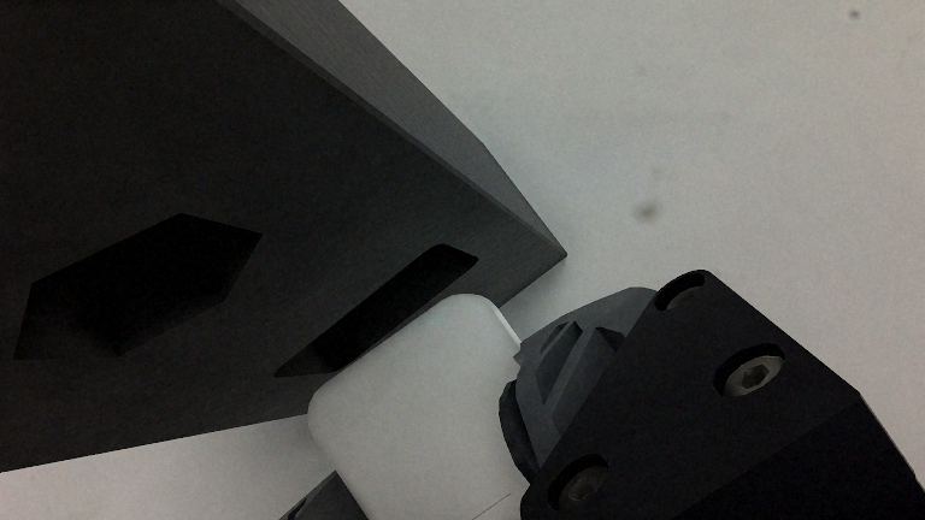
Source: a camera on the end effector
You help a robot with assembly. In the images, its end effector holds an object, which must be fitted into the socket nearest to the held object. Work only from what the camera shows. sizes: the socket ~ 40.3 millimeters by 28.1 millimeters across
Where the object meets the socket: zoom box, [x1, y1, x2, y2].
[170, 30, 660, 520]
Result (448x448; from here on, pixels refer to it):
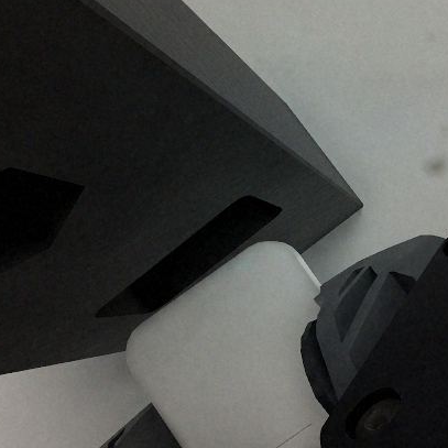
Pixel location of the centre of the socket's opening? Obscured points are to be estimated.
[193, 260]
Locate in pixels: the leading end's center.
[203, 282]
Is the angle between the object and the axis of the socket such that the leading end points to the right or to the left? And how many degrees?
left, 1 degree
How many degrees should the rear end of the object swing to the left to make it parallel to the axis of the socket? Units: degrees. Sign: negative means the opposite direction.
1
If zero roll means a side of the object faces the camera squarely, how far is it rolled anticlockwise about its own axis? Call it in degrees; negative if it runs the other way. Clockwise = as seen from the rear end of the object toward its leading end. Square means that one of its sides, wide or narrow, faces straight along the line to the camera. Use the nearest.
10
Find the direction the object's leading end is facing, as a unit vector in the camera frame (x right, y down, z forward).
[-0.57, -0.81, 0.09]
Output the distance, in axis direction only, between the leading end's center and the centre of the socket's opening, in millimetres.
5 mm
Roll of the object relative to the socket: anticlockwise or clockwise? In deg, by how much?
clockwise, 8 degrees
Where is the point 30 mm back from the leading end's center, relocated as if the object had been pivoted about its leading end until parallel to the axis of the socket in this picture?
[284, 406]
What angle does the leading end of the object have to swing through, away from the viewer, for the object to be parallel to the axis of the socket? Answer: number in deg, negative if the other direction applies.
10
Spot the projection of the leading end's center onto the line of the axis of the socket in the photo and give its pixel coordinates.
[207, 280]
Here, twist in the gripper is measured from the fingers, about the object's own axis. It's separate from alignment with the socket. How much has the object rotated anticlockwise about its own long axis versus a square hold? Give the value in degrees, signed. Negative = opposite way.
-7
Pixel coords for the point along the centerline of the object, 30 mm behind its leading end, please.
[286, 402]
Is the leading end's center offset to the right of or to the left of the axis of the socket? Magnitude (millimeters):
left, 1 mm
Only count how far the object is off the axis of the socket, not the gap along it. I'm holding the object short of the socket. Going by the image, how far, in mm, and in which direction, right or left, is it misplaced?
1 mm, left
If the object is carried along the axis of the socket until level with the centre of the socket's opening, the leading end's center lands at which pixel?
[190, 262]
